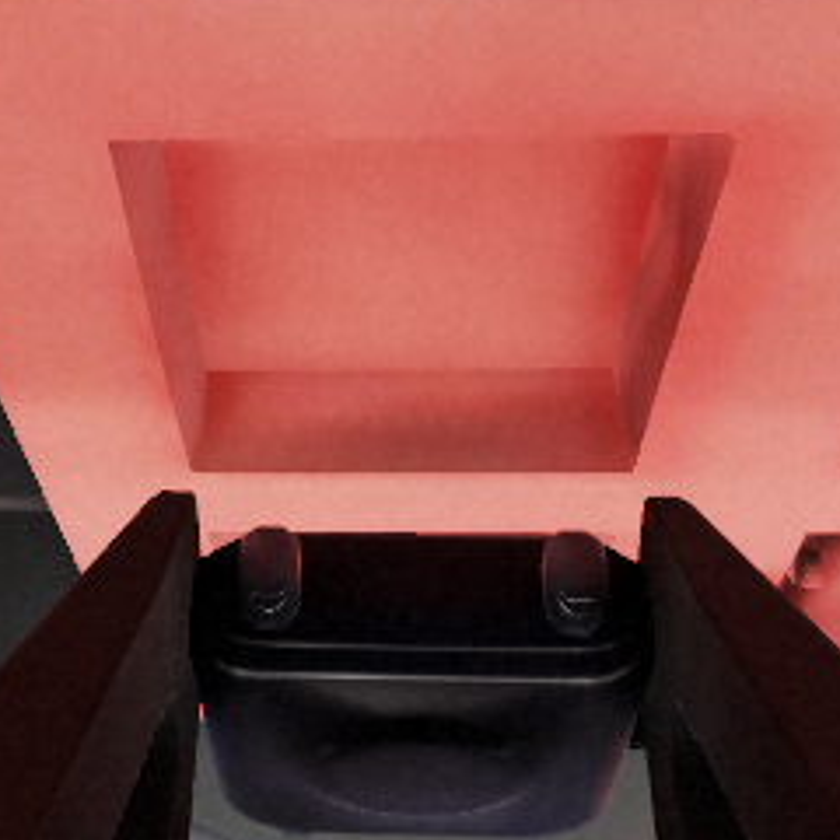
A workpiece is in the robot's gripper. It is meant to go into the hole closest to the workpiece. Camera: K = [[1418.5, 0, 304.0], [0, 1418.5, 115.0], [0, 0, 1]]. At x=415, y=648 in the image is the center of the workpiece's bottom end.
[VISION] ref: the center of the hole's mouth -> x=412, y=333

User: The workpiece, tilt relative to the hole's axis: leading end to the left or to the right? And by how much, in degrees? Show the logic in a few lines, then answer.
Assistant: Leading end at x=415, y=648
10 mm back along its center line: x=417, y=773
If it were straight, that would be at x=418, y=777
The difference has a component of 0.8 px to the left
At about 12.84 px/mm, that's 0.8 / 12.84 = 0.1 mm
Its rear end leans asin(0.1 / 10) = 1° that way, so its leading end points to the right
So: right, 1°

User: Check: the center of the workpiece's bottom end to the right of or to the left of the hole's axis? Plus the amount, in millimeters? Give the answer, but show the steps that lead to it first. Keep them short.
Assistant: Leading end at x=415, y=648, hole at x=412, y=333
Gap along the axis ≈ 27.5 mm
Pushed straight in, it lands at x=408, y=354
Its miss has a component of 5.4 px to the left
Scale that way ≈ 10.69 px/mm
Offset = 5.4 / 10.69 = 0.5 mm
So: left, 0.5 mm

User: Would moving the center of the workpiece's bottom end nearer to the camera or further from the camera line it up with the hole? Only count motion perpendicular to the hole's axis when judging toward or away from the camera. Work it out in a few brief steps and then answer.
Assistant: Leading end at x=415, y=648, hole at x=412, y=333
Gap along the axis ≈ 27.5 mm
Pushed straight in, it lands at x=408, y=354
Its miss has a component of 20.5 px further from the camera
Scale that way ≈ 5.33 px/mm
Offset = 20.5 / 5.33 = 3.8 mm
So: nearer

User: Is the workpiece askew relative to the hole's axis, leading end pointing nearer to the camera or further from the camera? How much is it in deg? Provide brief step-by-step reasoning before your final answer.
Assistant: If it were straight, the workpiece would be seen about 72° from end-on
It's seen about 66° from end-on
Its rear end leans 72 - 66 = 6° nearer to the camera, so its leading end points further from the camera
So: further, 6°

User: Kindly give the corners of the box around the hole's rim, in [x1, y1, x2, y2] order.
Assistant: [101, 128, 741, 474]

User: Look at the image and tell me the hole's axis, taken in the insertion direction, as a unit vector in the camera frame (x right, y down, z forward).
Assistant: [0.02, -0.78, 0.63]

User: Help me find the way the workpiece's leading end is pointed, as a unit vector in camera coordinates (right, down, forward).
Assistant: [0.04, -0.72, 0.70]

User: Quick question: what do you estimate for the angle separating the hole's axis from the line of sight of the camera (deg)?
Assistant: 60°
